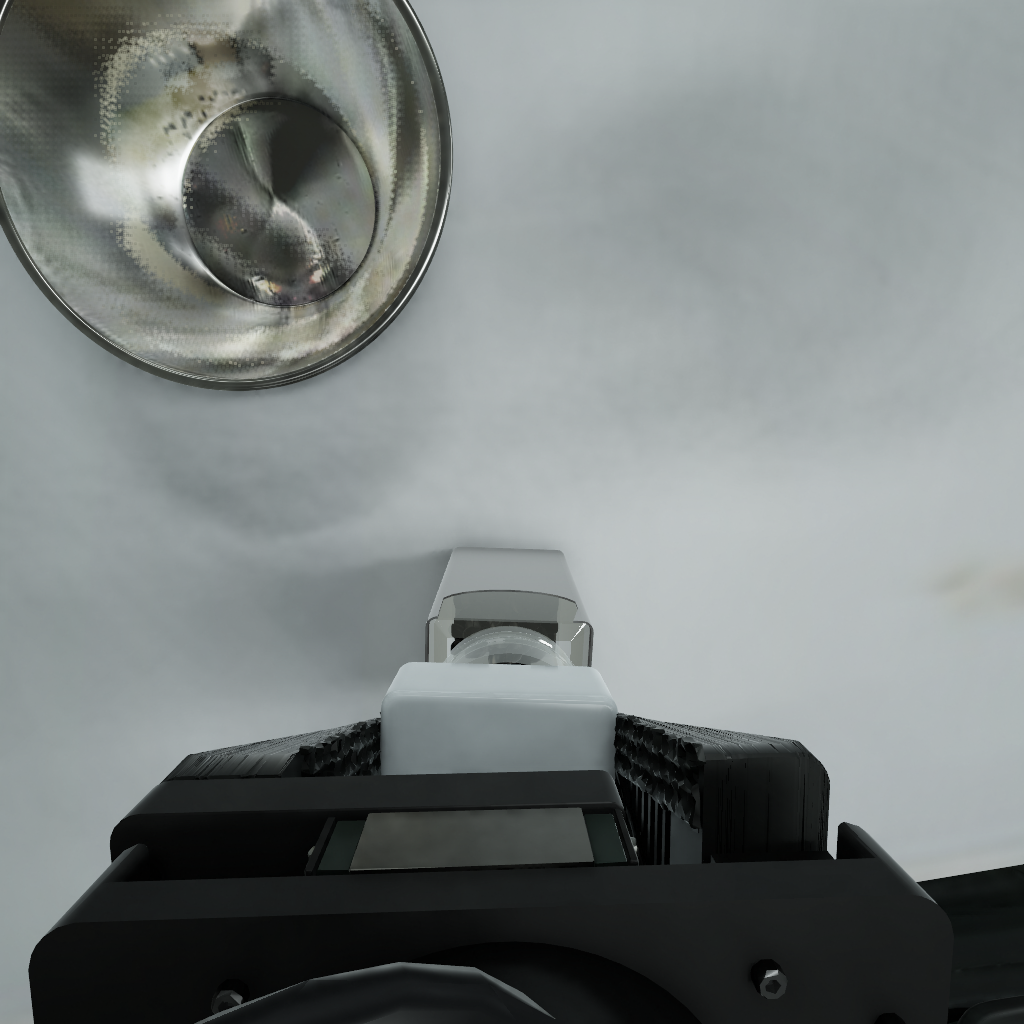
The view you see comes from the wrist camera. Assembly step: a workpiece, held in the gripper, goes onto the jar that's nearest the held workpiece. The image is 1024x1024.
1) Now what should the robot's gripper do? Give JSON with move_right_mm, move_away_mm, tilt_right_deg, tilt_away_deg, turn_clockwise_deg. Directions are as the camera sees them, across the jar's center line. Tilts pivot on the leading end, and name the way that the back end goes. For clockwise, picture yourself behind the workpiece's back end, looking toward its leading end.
{"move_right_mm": 2.9, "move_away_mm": -0.7, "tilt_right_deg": 0, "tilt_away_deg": 8, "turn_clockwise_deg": 0}
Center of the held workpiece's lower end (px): (497, 764)
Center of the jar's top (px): (507, 729)
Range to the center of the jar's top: 19.7 cm
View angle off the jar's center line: 31.1 deg
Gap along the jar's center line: 17 mm
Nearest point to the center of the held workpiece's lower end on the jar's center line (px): (507, 762)
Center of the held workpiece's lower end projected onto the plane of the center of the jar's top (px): (498, 731)
